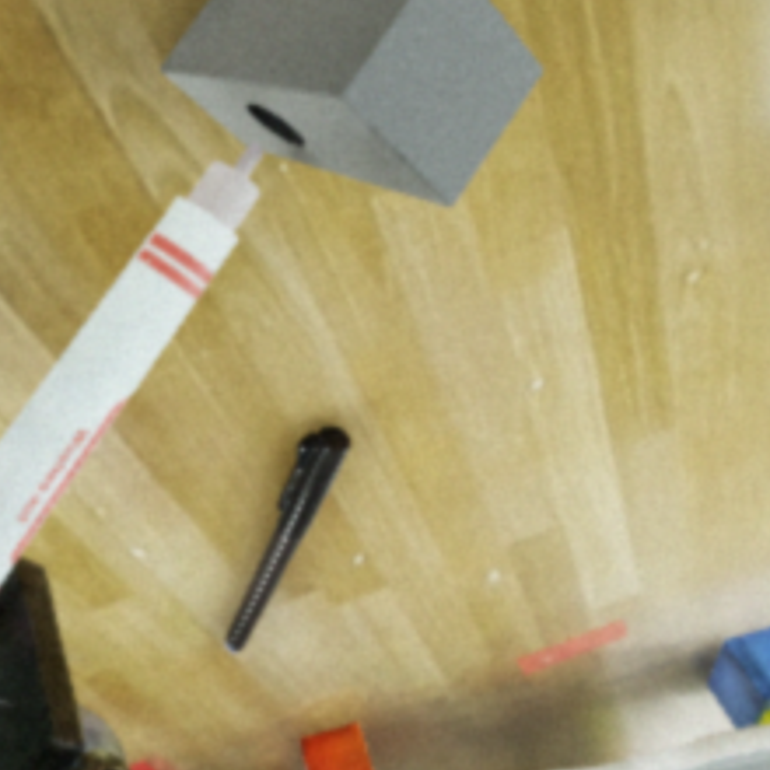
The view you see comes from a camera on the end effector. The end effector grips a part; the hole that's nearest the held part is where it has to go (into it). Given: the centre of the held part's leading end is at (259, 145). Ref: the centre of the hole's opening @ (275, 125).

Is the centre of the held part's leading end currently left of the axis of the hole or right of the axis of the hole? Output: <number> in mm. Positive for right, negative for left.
-0.3
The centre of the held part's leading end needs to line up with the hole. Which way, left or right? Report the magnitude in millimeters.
right, 0.3 mm
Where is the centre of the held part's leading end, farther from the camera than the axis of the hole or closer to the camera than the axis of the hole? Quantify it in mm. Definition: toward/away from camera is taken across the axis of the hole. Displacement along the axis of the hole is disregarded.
Can't tell exactly from this view: probably between 0.0 mm and 12.0 mm farther. I'd look again from closer, or from another side.
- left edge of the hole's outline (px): (246, 104)
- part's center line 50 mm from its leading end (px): (105, 363)
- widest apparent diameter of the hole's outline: 71 px
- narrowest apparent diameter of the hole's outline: 16 px
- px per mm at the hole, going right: 5.3
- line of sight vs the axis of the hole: 77°
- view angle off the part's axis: 76°
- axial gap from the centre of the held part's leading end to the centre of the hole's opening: 4.3 mm
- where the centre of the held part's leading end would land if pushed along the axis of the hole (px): (272, 127)
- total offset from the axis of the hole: 3.1 mm
